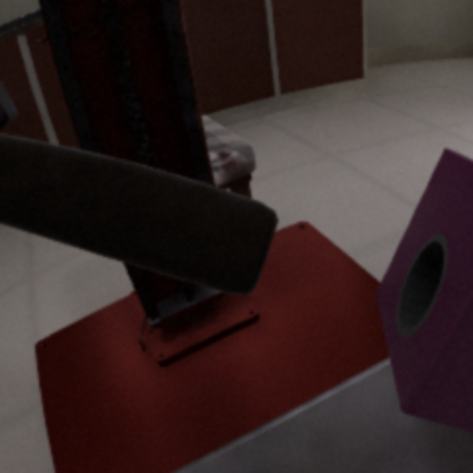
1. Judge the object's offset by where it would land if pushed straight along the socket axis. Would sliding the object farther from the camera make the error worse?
No
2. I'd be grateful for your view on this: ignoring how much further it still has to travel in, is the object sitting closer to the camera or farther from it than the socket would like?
closer
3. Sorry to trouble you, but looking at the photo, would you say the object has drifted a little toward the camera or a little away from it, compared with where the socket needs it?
toward
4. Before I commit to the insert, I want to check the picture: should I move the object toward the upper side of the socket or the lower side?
Move it toward the upper side in the picture.
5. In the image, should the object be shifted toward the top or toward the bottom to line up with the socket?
Toward the top
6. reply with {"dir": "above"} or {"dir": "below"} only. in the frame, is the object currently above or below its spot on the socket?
{"dir": "below"}
